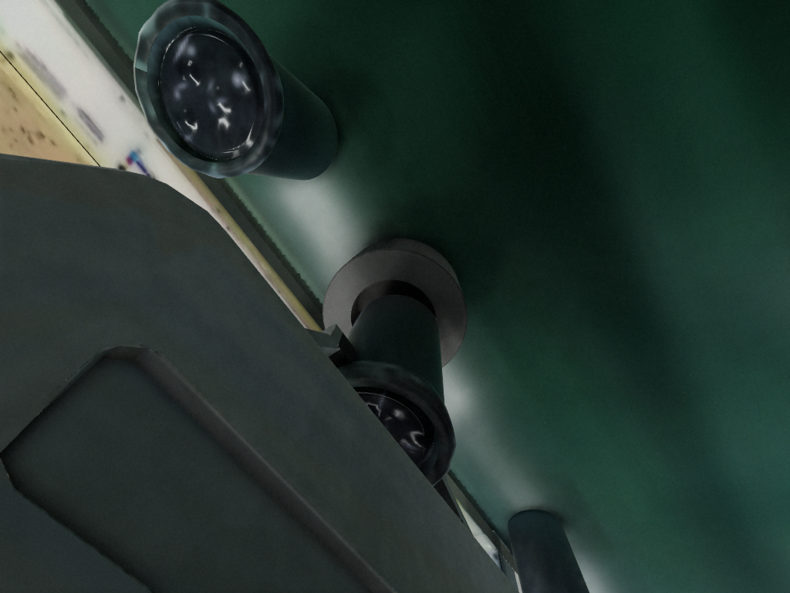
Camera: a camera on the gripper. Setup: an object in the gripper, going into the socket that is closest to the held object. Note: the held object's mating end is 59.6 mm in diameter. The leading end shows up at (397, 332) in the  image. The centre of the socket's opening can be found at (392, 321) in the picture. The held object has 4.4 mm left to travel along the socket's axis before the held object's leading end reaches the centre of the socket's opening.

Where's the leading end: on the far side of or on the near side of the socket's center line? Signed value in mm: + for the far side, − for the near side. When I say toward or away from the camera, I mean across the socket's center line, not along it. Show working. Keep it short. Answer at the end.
Leading end at (397, 332), socket at (392, 321)
Gap along the axis ≈ 4.4 mm
Pushed straight in, it lands at (398, 329)
Its miss has a component of 6.8 px to the far side
Scale that way ≈ 1.23 px/mm
Offset = 6.8 / 1.23 = 5.5 mm
=> 5.5
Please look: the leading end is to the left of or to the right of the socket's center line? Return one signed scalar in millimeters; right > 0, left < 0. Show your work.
Leading end at (397, 332), socket at (392, 321)
Gap along the axis ≈ 4.4 mm
Pushed straight in, it lands at (398, 329)
Its miss has a component of 7.1 px right
Scale that way ≈ 1.37 px/mm
Offset = 7.1 / 1.37 = 5.2 mm
=> 5.2
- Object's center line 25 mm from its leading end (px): (393, 350)
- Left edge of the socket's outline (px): (351, 310)
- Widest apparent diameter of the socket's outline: 86 px
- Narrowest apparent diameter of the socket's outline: 77 px
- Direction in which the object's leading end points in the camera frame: [0.12, -0.34, 0.93]
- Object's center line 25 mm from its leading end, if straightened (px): (393, 350)
